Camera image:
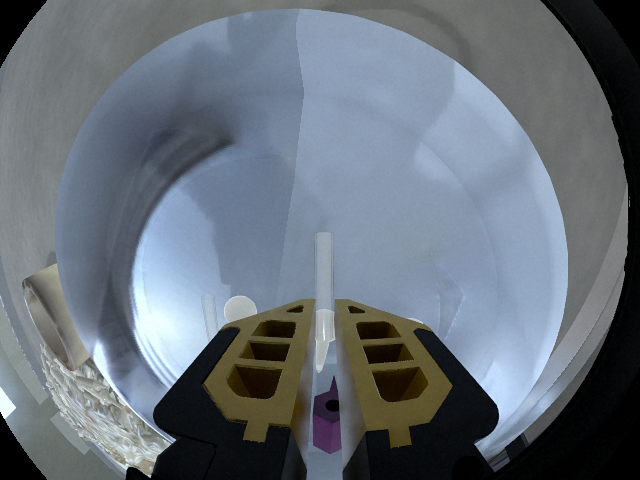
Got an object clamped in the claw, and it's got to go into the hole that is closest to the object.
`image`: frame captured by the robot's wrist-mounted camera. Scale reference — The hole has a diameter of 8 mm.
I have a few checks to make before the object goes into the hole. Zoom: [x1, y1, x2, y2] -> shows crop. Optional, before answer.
[200, 250, 410, 460]
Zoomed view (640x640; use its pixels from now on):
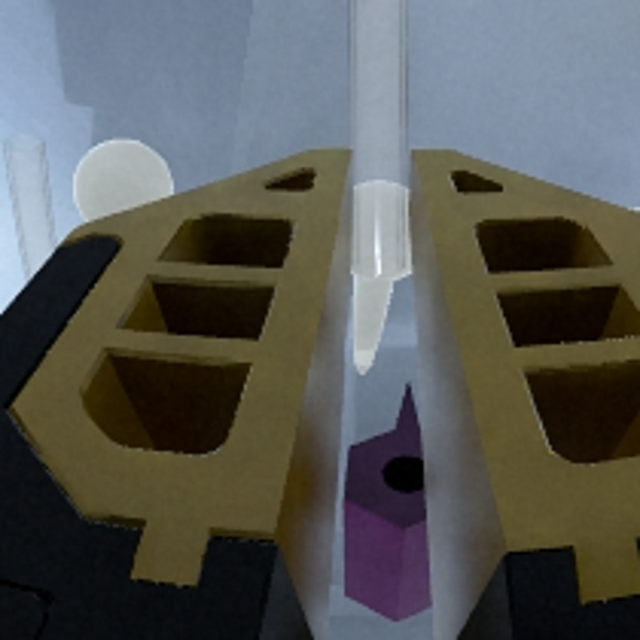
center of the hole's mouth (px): (406, 473)
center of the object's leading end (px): (377, 265)
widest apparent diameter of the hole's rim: 50 px
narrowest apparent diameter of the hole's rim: 37 px
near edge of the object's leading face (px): (376, 277)
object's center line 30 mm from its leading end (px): (378, 38)
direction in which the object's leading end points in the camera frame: [0.00, 1.00, 0.08]
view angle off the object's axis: 63 degrees
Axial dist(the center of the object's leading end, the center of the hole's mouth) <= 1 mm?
no
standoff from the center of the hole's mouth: 43.8 mm
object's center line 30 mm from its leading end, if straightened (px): (382, 53)
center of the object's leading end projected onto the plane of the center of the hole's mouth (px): (372, 465)
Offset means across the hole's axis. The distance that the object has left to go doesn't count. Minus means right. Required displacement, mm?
-5.5 mm
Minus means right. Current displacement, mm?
5.5 mm
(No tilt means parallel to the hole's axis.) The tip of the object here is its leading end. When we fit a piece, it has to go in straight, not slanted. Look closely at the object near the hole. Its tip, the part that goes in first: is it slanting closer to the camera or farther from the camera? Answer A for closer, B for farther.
A
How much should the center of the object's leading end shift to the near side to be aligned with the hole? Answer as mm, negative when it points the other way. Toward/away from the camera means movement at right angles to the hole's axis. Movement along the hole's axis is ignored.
1.5
